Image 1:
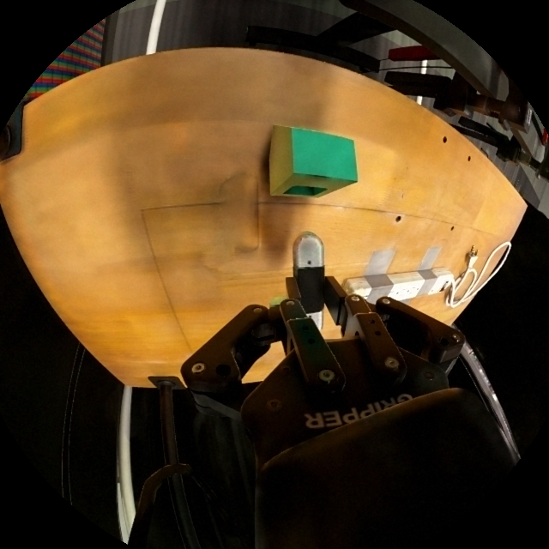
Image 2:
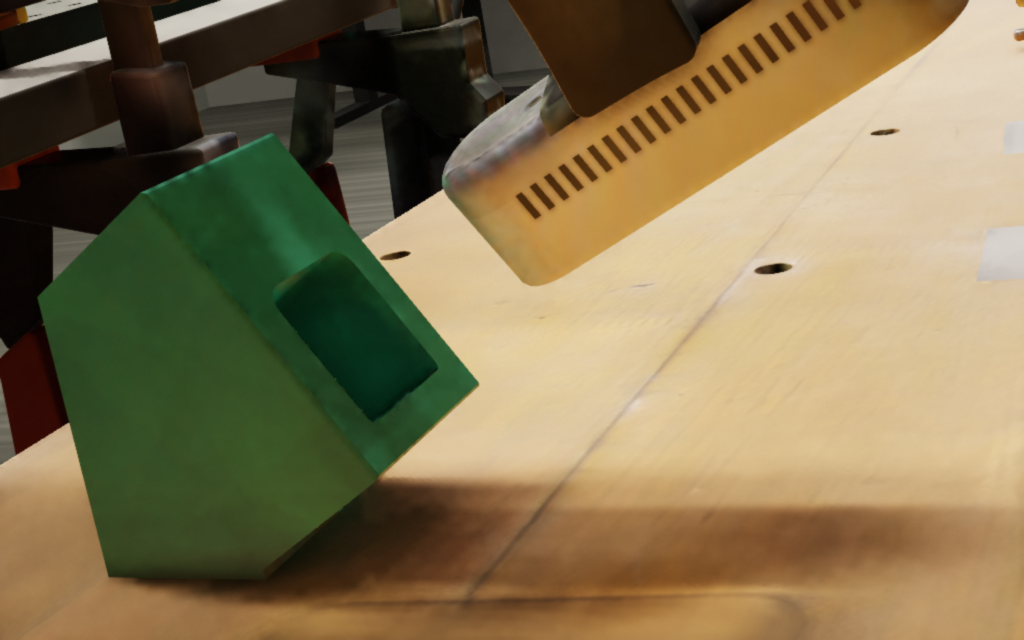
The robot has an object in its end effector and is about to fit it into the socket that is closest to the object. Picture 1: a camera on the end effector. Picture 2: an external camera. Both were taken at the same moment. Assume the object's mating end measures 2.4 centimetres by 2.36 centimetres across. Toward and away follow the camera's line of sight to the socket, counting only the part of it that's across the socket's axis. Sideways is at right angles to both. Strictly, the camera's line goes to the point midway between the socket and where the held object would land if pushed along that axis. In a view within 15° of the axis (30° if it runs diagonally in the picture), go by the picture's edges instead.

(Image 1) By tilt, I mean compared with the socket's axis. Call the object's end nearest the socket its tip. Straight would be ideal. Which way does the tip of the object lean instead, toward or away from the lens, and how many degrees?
Toward the lens, 7°
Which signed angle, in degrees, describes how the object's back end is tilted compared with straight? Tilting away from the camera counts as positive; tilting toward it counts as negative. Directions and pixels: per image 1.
+7°
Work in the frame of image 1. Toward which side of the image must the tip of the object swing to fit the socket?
Right
